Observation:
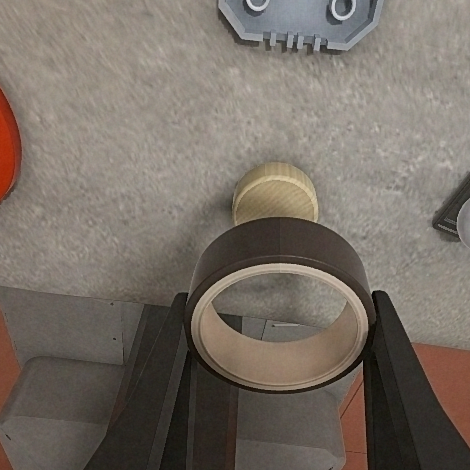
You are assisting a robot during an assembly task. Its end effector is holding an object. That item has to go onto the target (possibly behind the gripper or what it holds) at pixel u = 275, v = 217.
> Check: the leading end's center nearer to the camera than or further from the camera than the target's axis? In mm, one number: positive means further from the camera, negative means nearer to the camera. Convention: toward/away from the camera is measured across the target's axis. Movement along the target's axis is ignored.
-4

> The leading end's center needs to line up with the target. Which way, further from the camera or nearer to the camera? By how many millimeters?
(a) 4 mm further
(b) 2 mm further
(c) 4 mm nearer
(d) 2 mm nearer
a
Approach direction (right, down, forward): [0.02, -0.70, 0.72]
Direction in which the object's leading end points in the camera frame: [0.04, -0.68, 0.73]
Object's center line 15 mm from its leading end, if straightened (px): (279,331)
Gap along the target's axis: 49 mm
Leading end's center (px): (278,293)
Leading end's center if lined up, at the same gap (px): (278,305)
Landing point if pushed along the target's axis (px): (275,206)

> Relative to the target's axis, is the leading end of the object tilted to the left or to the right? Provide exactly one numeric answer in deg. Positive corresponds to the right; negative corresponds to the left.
+1
